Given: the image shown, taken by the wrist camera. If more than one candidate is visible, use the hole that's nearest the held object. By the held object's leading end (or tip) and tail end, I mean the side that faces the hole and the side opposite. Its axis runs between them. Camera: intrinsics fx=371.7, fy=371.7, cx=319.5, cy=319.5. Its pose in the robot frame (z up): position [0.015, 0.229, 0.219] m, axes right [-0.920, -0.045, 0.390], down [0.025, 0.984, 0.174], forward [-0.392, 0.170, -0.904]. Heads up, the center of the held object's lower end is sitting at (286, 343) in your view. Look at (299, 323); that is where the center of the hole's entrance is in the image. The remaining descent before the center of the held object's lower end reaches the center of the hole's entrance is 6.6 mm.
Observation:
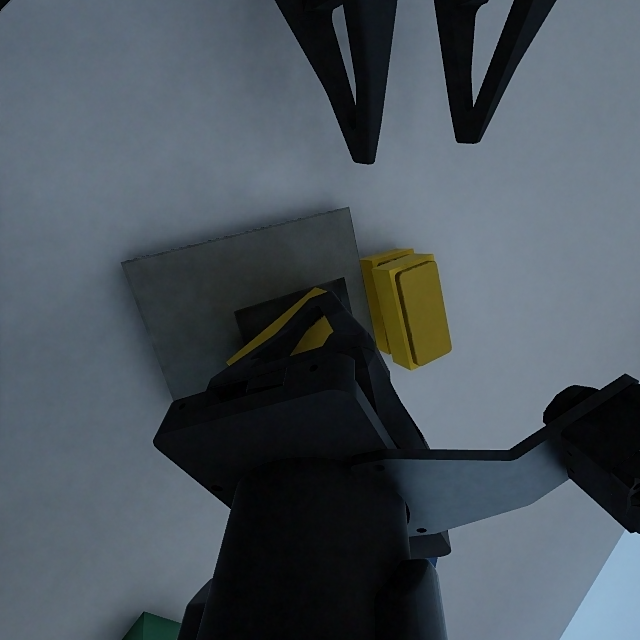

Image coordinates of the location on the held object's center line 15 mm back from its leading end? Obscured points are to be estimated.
(299, 351)
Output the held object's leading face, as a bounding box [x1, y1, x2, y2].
[226, 286, 338, 399]
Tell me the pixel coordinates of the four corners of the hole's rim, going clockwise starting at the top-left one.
(233, 311), (344, 276), (356, 333), (252, 371)
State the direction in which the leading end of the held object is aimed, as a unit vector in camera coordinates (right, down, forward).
[-0.53, -0.26, 0.81]
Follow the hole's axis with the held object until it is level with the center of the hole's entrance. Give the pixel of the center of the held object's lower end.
(283, 340)
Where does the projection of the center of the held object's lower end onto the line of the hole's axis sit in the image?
(303, 325)
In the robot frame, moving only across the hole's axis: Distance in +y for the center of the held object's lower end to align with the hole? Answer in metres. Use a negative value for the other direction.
-0.0100
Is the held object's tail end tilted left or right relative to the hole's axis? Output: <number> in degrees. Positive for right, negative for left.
9.3
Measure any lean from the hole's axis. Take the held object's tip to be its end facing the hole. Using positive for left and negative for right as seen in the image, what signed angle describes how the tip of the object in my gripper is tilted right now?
9.3°
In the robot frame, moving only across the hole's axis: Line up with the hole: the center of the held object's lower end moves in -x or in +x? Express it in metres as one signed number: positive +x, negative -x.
-0.0096
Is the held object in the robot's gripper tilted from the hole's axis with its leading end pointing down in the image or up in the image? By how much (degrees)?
Up, 6.1 deg
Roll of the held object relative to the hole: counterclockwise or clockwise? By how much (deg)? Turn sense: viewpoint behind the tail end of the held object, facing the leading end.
Counterclockwise, 20.5 deg
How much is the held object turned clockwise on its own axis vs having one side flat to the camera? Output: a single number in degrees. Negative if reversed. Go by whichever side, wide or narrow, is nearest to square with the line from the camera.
17.3
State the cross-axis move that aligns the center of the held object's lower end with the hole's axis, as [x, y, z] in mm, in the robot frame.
[-9.6, -10.0, 0.0]
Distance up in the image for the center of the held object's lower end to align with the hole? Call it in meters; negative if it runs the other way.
0.0095
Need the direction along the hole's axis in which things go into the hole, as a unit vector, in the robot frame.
[0.00, 0.00, -1.00]
